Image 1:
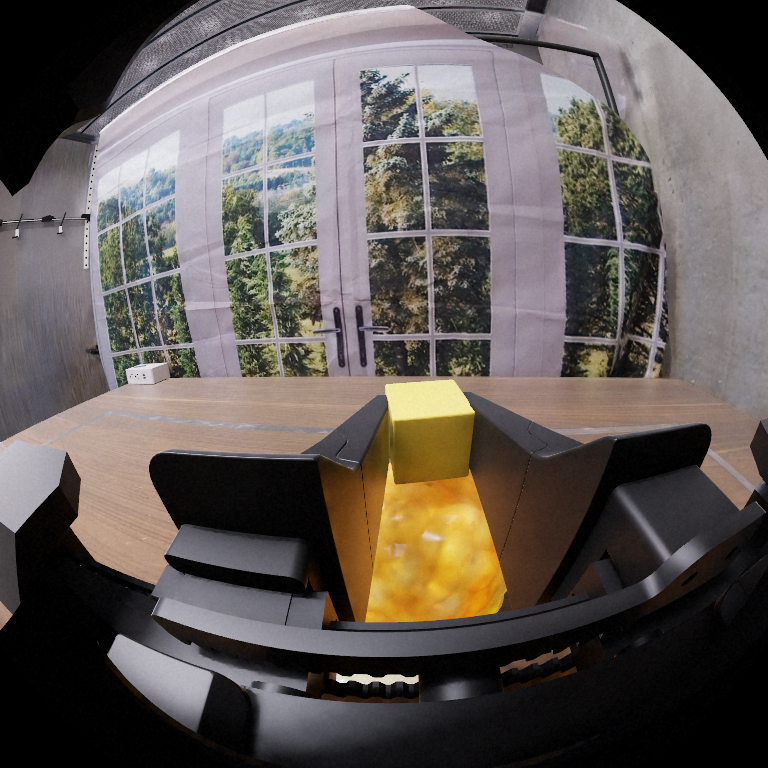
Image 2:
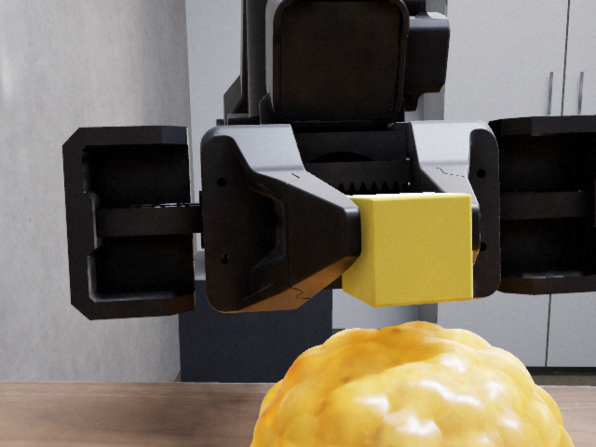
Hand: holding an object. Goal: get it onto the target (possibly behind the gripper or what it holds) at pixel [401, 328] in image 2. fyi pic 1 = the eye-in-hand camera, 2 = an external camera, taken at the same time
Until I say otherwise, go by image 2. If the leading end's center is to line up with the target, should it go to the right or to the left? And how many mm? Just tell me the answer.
0 mm
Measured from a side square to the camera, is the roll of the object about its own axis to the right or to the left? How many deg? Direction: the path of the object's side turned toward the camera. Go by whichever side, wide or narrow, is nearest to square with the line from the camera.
right, 21°
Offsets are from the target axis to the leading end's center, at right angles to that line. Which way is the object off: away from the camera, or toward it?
toward
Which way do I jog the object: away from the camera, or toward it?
away
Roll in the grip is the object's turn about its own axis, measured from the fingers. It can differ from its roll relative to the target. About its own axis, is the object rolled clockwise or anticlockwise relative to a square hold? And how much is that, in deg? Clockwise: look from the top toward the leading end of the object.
anticlockwise, 5°
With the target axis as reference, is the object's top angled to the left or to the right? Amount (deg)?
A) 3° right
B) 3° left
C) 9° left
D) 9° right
B
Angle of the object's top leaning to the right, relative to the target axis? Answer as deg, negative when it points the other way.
-3
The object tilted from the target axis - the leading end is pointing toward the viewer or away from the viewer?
toward
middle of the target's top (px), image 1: (424, 485)
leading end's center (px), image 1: (425, 459)
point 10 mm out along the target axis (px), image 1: (425, 461)
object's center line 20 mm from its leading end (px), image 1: (426, 409)
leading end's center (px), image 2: (404, 295)
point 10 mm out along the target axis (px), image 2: (402, 290)
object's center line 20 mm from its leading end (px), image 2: (402, 213)
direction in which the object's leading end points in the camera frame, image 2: [0.03, 1.00, 0.06]
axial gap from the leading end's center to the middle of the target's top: 9 mm
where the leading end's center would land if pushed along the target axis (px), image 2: (403, 332)
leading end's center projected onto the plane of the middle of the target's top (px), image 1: (425, 481)
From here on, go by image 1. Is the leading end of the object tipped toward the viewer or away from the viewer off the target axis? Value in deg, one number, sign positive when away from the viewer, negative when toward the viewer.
7
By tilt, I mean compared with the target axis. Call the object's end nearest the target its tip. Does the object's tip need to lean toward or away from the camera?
It needs to lean toward the camera.
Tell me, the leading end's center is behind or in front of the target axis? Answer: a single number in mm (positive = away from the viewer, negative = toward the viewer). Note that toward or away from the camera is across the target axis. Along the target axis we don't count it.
3
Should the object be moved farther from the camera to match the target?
No
